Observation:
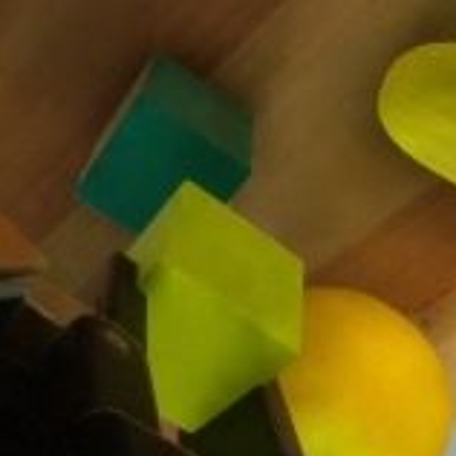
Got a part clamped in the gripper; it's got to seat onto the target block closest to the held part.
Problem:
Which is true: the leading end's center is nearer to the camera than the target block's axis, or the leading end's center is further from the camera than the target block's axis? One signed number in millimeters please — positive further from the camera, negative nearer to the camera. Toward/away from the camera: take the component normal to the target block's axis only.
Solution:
+6.3
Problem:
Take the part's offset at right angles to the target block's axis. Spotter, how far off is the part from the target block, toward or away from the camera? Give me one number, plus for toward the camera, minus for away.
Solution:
-6.3 mm
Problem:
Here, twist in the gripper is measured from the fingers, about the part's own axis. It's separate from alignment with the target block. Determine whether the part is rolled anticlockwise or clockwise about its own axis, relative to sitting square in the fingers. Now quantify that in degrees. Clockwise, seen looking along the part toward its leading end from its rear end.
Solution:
anticlockwise, 5°
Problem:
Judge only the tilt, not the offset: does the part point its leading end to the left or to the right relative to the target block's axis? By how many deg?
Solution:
right, 3°
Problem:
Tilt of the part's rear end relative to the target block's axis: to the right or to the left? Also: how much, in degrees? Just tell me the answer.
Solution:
left, 3°
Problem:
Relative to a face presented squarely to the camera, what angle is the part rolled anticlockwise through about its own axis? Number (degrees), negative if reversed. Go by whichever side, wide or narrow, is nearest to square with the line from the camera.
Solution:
-25
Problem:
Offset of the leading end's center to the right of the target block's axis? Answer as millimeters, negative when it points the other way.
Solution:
+12.5
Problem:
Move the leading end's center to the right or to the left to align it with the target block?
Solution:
left
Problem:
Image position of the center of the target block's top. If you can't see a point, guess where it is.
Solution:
(160, 185)
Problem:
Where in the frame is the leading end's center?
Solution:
(204, 267)
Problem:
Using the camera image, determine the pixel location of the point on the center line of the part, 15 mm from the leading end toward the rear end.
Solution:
(194, 310)
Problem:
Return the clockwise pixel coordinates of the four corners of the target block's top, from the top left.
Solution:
(138, 95), (255, 173), (179, 263), (70, 197)
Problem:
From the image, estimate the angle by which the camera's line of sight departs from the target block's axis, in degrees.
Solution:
30°
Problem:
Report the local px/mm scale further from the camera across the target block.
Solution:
4.0
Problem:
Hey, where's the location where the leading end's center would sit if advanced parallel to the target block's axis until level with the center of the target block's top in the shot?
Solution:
(210, 220)
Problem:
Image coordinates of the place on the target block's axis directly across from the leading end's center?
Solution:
(148, 229)
